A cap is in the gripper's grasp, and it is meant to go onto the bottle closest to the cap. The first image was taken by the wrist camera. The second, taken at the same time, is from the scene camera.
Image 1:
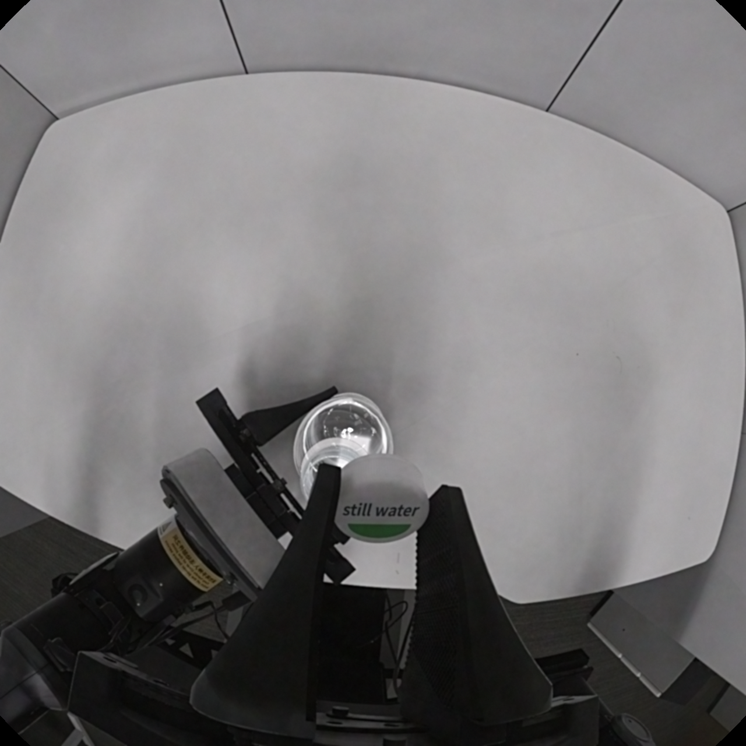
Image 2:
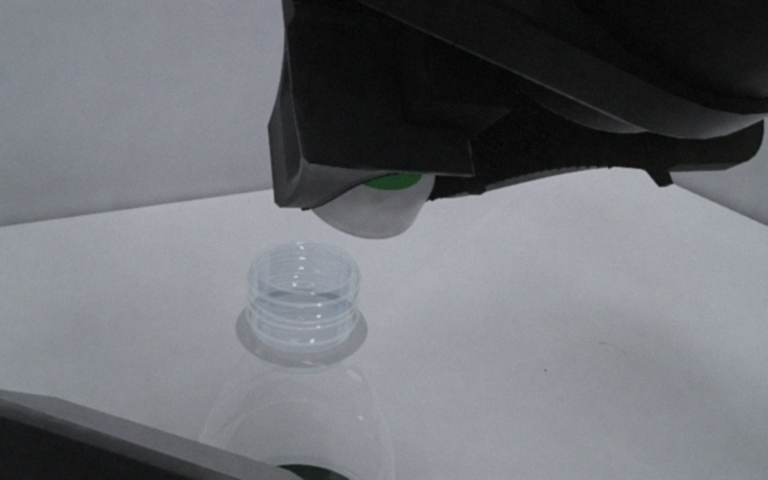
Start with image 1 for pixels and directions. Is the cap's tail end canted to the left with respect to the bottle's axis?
No
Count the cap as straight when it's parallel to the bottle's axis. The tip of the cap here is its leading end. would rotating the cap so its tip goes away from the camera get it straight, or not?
yes
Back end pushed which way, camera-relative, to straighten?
Toward the camera.
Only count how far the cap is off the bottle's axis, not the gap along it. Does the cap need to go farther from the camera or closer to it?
Farther from the camera, by 4.3 mm.
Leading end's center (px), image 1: [379, 489]
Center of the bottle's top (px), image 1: [333, 485]
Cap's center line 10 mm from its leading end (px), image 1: [380, 510]
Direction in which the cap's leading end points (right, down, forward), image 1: [-0.04, -0.40, 0.92]
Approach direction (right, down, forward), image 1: [-0.03, 0.03, 1.00]
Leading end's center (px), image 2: [358, 189]
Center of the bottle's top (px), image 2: [305, 264]
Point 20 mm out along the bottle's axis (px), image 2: [308, 186]
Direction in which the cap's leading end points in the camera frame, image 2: [-0.35, 0.62, 0.70]
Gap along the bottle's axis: 14.8 mm
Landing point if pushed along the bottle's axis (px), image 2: [354, 242]
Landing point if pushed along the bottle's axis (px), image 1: [377, 477]
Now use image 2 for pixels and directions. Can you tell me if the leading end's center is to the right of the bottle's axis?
Yes
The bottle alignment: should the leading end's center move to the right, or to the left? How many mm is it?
Left, 11.6 mm
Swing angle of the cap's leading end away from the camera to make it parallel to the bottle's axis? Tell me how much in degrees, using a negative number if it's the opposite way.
-20
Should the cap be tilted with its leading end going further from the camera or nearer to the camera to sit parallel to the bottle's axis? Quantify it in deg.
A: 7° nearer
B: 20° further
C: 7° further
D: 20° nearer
D
